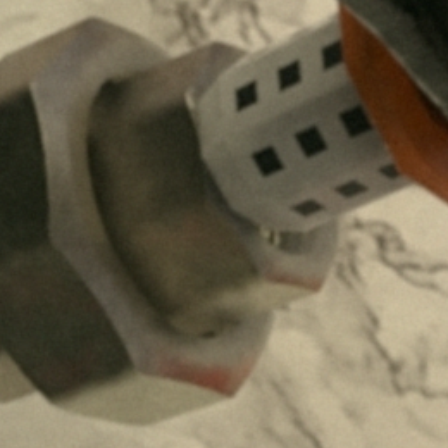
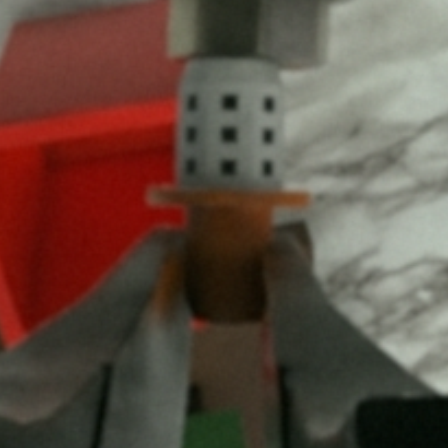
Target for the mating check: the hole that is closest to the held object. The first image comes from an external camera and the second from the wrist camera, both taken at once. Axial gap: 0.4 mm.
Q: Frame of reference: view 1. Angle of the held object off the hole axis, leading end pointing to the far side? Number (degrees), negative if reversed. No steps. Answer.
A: +1.9
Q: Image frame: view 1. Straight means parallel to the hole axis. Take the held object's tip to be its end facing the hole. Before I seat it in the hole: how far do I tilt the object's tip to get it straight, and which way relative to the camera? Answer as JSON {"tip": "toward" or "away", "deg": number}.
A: {"tip": "toward", "deg": 1.9}
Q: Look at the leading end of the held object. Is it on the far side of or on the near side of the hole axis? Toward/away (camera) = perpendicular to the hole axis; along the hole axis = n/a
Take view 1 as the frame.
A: Near side
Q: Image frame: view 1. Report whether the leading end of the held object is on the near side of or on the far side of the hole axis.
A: Near side
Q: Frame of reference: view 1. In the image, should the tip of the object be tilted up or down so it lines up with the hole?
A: up
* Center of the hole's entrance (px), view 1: (275, 165)
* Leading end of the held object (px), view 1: (243, 157)
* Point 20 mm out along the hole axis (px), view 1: (445, 99)
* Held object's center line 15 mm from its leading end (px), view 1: (367, 100)
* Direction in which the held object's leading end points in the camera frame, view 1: [-0.83, 0.31, 0.46]
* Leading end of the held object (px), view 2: (233, 64)
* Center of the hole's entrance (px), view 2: (248, 65)
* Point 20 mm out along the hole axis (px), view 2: (243, 181)
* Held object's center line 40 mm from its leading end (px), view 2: (227, 308)
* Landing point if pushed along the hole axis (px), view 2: (233, 61)
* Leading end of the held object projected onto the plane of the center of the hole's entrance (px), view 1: (239, 159)
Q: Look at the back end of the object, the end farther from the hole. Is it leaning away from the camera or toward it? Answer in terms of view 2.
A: Toward it
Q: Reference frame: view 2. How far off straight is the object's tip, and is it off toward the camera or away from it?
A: 3.2°, away from the camera
